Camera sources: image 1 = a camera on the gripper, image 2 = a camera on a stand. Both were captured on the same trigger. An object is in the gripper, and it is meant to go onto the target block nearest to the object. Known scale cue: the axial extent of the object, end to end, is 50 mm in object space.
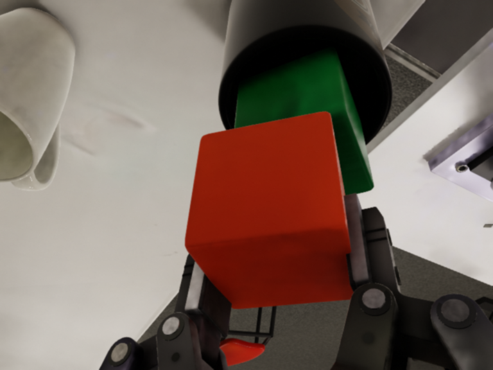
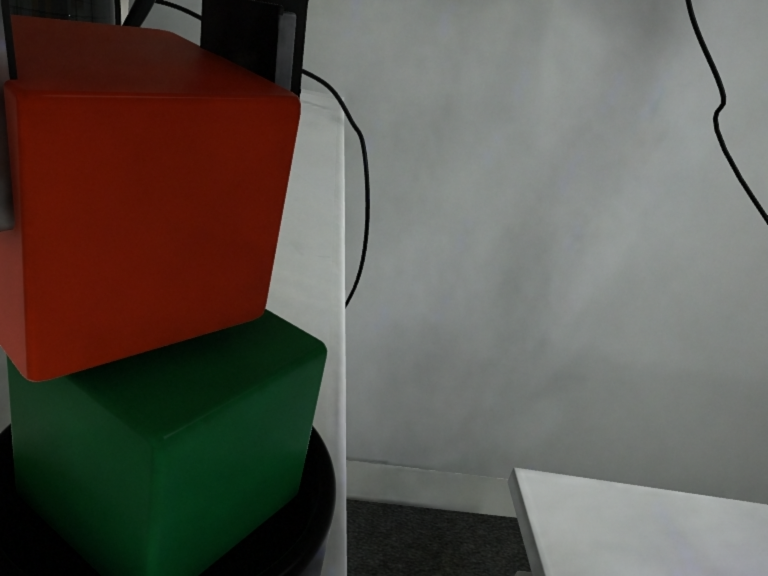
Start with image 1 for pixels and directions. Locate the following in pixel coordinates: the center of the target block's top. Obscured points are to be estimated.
(306, 170)
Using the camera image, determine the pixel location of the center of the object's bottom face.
(277, 165)
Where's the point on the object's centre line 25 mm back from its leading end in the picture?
(278, 214)
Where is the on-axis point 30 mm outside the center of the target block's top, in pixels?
(309, 226)
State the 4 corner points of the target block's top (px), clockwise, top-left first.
(230, 149), (346, 111), (375, 191), (275, 215)
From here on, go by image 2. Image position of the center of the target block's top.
(177, 332)
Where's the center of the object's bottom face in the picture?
(106, 289)
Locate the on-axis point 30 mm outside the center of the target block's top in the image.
(186, 207)
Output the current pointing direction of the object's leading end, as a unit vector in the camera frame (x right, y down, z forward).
[-0.23, 0.85, 0.47]
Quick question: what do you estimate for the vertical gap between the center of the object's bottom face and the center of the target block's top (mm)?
7
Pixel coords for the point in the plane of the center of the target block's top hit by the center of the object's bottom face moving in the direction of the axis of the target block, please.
(105, 315)
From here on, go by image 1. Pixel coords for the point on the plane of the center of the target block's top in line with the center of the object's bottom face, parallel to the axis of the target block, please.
(277, 153)
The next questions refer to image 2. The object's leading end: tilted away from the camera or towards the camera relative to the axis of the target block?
away
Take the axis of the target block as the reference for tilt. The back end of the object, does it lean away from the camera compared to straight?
No
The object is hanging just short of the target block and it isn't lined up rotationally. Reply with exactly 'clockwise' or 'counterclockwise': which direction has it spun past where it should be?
clockwise
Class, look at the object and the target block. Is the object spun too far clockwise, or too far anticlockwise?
clockwise
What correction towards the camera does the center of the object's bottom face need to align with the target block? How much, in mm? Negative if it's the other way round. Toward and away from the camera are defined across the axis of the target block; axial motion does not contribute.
7
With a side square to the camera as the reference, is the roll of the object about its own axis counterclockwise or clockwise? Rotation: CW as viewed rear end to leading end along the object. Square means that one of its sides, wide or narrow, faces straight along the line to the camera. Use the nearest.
counterclockwise
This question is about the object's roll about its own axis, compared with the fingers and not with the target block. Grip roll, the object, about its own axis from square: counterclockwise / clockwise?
clockwise
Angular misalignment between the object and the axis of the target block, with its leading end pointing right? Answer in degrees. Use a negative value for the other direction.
-1
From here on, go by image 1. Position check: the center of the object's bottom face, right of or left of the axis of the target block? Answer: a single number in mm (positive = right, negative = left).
-12
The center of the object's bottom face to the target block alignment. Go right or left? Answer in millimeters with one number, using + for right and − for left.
12
